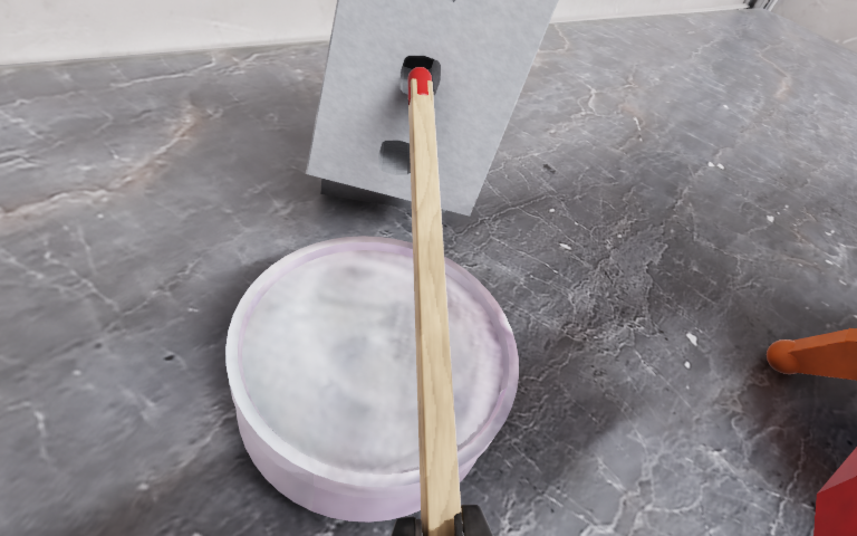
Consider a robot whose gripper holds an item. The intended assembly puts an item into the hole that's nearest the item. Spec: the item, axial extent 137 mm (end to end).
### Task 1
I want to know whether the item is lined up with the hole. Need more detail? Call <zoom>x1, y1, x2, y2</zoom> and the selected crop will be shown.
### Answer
<zoom>330, 20, 490, 180</zoom>
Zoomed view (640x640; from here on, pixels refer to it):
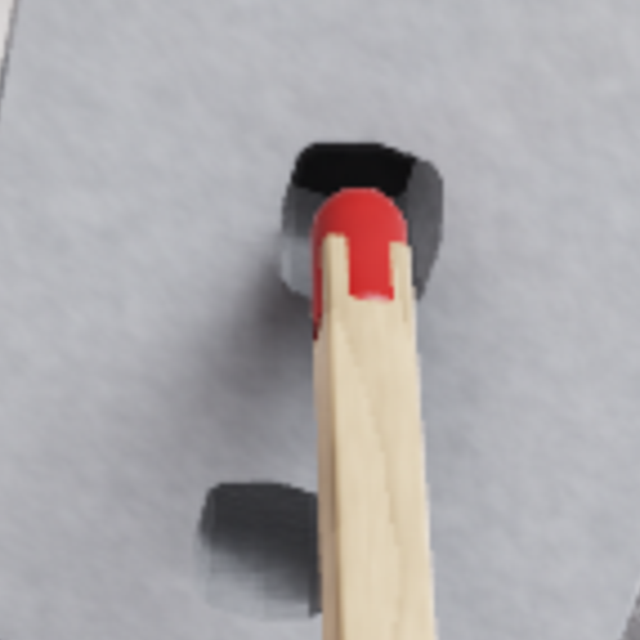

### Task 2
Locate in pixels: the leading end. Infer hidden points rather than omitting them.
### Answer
(357, 207)

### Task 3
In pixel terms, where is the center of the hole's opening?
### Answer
(361, 228)

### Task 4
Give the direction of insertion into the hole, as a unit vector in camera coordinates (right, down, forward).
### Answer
[-0.04, -0.59, 0.81]

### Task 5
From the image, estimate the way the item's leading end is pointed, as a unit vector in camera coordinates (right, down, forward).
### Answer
[-0.04, -0.87, 0.50]

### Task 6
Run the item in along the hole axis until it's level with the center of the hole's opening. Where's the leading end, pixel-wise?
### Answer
(356, 201)

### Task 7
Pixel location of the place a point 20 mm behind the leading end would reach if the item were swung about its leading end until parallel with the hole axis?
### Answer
(363, 287)

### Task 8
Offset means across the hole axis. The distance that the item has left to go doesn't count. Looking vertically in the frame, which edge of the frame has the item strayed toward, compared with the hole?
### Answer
The top edge

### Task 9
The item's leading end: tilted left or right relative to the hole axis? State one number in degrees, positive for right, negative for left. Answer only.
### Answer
0

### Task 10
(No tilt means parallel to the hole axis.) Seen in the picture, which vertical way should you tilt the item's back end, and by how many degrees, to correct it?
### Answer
Up, 24°

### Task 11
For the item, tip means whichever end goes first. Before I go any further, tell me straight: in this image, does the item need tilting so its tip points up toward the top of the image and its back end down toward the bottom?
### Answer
No
